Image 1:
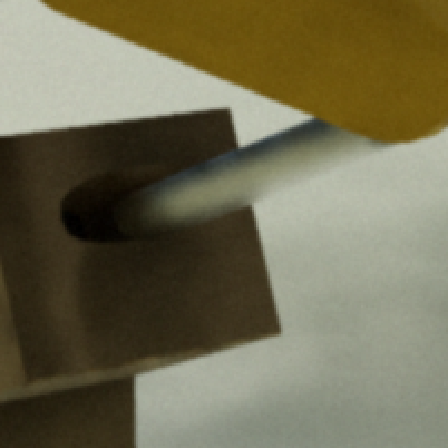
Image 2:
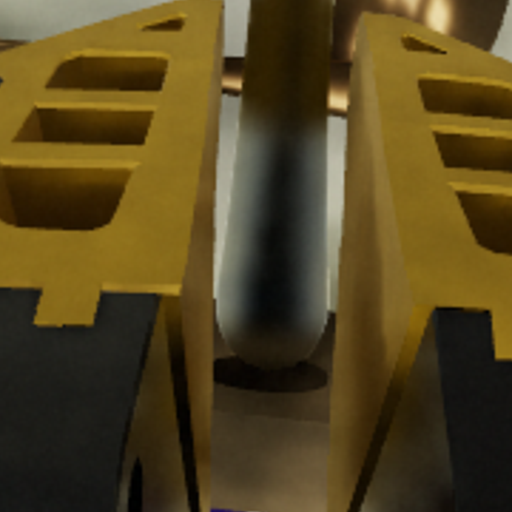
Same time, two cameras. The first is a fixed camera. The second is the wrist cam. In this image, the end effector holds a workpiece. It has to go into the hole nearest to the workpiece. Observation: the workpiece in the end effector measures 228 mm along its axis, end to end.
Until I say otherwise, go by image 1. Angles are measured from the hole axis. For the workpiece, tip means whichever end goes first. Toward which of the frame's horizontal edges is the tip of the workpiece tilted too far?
Toward the bottom edge
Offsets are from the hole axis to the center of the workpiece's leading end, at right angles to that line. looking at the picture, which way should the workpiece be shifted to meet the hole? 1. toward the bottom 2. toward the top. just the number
2
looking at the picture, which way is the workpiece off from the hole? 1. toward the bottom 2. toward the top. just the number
1
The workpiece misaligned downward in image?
Yes
